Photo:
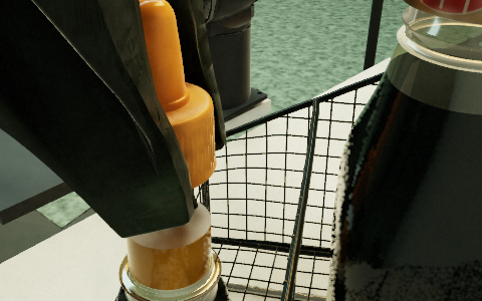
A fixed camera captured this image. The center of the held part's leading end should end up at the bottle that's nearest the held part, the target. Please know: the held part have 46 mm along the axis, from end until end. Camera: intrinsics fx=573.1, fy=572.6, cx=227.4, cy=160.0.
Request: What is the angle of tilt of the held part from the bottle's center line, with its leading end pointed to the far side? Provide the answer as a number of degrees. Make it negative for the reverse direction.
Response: -1
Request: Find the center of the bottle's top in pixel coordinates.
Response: (167, 220)
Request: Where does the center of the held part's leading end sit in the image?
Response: (159, 165)
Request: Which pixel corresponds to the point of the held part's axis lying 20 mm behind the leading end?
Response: (154, 99)
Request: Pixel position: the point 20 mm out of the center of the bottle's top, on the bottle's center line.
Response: (163, 163)
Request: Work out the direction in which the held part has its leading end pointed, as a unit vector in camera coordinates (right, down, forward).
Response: [0.00, 0.85, 0.52]
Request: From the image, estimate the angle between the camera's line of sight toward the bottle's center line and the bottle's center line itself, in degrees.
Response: 52
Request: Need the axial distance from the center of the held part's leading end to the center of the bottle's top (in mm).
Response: 18.7
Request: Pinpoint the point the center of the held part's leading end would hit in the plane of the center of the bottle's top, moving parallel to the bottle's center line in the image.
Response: (163, 218)
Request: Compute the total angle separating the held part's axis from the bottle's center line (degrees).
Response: 1
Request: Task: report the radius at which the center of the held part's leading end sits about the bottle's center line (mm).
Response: 1.7
